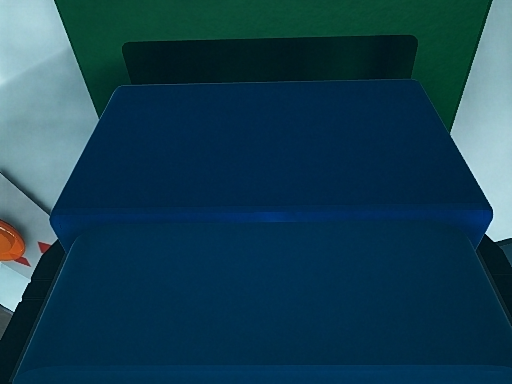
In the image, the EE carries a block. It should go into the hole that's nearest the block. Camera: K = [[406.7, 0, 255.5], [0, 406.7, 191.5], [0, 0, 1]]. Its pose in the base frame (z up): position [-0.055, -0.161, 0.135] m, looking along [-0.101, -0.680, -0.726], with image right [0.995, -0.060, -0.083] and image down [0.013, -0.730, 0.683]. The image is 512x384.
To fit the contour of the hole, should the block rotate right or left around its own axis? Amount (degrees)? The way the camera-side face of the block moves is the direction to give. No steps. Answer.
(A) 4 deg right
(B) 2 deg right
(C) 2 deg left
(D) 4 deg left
C
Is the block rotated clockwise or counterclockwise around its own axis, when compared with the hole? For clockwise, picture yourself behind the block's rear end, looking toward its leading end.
Clockwise
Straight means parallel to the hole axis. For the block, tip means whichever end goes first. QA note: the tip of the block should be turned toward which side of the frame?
Right
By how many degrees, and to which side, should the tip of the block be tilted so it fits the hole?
4° to the right
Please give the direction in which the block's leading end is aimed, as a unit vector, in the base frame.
[-0.07, 0.01, -1.00]
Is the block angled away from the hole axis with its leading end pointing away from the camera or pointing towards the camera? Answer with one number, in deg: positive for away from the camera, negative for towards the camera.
0
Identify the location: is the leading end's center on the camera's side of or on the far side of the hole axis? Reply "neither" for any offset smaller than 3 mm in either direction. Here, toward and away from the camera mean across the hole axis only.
neither
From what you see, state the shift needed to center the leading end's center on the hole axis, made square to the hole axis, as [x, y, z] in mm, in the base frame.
[-0.1, 1.3, 0.0]
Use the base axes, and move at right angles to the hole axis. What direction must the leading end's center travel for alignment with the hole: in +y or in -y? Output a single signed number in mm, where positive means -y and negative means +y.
-1
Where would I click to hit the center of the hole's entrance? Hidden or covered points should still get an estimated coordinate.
[269, 157]
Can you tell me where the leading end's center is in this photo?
[267, 190]
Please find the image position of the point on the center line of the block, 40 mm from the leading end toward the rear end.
[269, 336]
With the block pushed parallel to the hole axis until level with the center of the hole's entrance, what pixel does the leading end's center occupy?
[270, 161]
